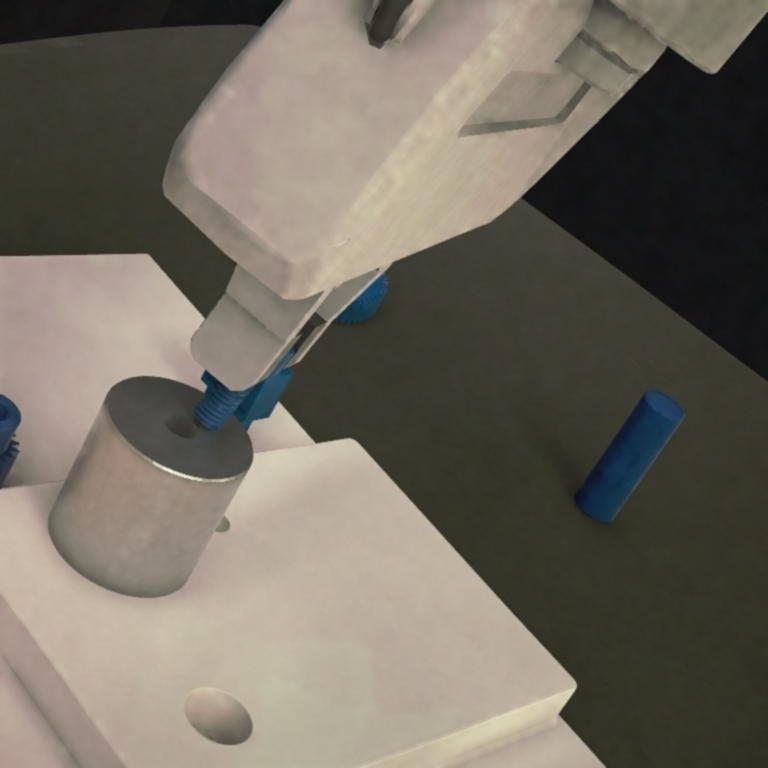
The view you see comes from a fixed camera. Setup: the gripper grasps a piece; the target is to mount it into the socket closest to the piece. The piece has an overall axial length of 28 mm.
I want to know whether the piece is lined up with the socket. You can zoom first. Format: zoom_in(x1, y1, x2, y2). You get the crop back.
zoom_in(150, 350, 270, 470)
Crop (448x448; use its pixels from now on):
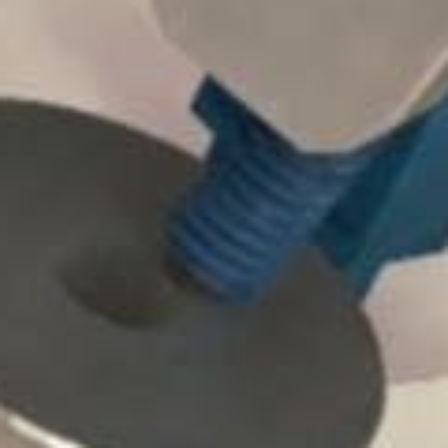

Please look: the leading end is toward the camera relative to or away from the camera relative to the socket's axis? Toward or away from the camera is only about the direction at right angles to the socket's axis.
Away

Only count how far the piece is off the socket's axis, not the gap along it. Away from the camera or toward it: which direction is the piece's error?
Away from the camera.

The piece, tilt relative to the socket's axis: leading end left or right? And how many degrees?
Left, 10 deg

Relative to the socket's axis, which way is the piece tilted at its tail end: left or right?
Right

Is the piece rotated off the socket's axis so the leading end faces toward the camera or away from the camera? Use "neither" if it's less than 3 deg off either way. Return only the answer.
Toward

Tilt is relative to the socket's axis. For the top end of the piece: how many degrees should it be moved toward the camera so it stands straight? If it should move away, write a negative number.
+8°
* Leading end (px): (209, 259)
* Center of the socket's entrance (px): (117, 284)
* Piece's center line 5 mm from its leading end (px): (253, 204)
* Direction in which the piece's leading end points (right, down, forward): [-0.61, 0.72, 0.32]
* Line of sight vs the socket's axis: 58 deg
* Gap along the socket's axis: 1.1 mm
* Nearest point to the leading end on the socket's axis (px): (124, 271)
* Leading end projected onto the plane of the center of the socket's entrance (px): (202, 272)
